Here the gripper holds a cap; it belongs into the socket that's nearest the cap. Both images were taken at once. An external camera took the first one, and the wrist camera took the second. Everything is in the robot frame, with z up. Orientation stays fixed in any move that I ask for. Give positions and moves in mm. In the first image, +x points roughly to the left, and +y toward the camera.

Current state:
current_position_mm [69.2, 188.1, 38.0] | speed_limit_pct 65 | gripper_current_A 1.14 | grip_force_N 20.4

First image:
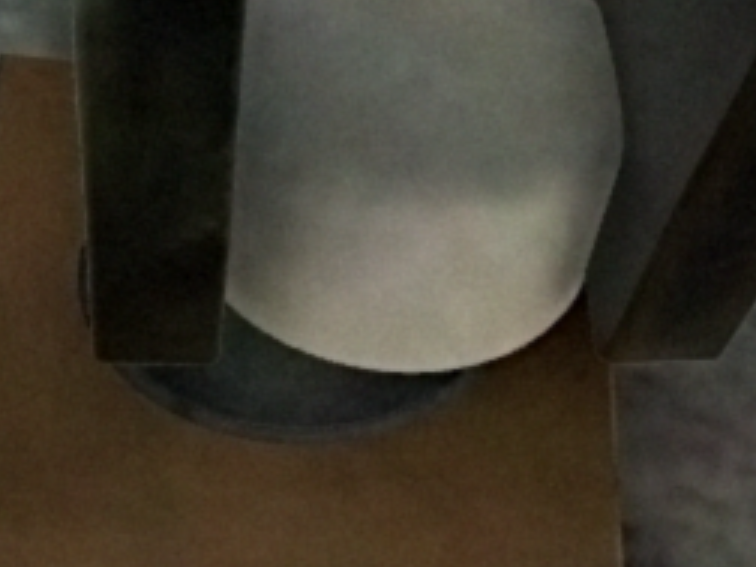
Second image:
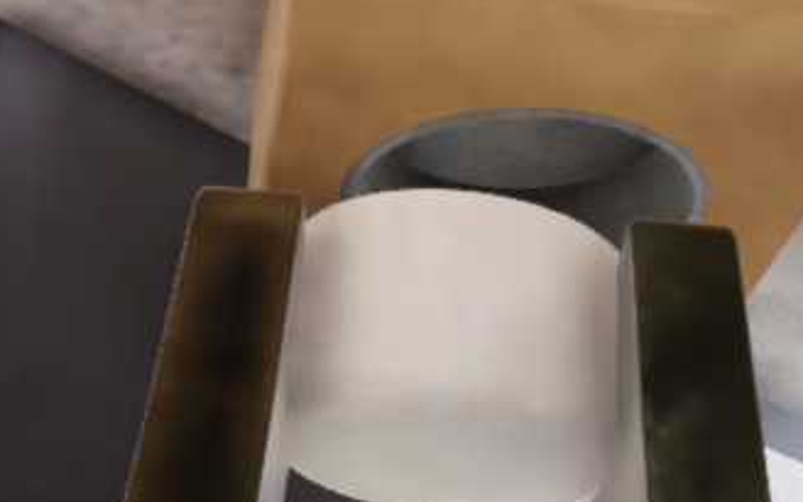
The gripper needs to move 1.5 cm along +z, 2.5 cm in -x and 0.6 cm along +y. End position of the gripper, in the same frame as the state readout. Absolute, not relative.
[44.2, 194.1, 53.0]

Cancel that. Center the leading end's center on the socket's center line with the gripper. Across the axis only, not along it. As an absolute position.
[74.5, 187.2, 38.0]
